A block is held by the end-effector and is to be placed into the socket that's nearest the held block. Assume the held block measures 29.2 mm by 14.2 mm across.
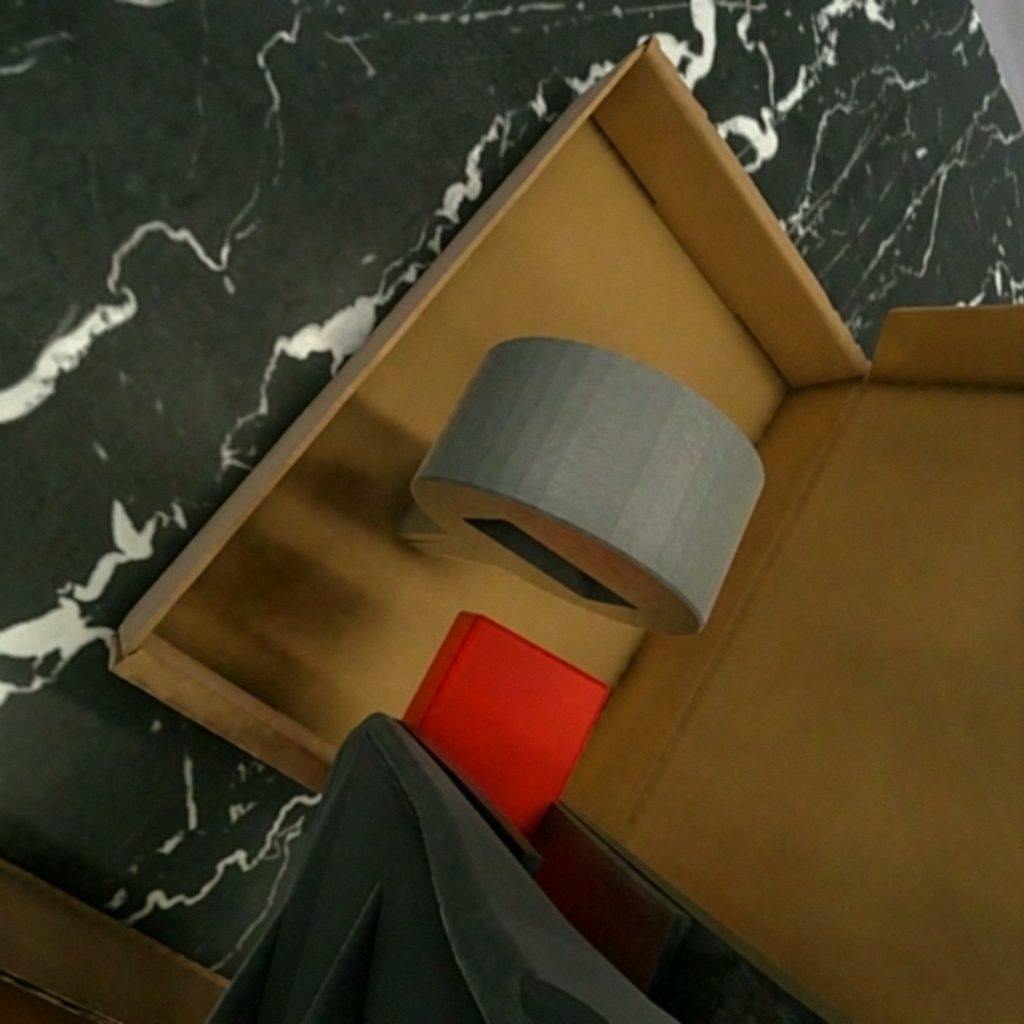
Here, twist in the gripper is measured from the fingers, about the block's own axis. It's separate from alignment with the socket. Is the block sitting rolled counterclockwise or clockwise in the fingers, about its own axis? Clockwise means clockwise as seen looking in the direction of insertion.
counterclockwise
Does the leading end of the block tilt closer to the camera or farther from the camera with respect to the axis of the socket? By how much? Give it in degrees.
closer, 1°
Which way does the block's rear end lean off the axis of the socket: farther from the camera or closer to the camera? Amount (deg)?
farther, 1°
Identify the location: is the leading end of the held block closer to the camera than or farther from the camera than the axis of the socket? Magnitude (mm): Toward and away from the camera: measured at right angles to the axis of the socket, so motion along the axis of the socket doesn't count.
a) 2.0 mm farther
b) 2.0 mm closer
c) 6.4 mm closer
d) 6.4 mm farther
d
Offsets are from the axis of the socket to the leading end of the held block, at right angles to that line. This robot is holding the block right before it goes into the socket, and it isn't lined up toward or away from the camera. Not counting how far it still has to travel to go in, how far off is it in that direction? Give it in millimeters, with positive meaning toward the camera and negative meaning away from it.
-6.4 mm
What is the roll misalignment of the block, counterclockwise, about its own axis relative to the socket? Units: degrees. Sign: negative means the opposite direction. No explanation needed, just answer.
+12
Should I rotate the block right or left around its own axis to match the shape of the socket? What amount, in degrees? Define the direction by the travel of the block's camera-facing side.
right, 12°
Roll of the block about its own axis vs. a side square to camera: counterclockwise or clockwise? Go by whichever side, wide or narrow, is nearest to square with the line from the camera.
clockwise
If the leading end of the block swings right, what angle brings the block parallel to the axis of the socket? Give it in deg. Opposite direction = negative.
-1
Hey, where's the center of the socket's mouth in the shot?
(549, 563)
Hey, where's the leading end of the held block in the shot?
(534, 646)
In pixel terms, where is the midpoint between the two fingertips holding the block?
(492, 742)
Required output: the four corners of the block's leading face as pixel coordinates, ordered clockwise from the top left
(459, 607), (479, 611), (614, 687), (581, 676)
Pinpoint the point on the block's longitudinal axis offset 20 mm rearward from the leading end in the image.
(484, 746)
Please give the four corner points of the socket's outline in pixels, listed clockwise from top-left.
(459, 517), (506, 519), (641, 610), (583, 599)
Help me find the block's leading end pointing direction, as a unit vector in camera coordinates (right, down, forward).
[0.46, -0.86, 0.23]
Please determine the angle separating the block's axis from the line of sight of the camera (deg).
86°
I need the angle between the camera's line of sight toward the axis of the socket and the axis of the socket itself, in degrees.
78°
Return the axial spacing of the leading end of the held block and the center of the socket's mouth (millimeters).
14.1 mm
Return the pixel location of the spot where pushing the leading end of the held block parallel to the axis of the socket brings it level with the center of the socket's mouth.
(566, 580)
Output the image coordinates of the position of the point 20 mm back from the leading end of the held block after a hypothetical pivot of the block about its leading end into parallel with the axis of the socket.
(485, 747)
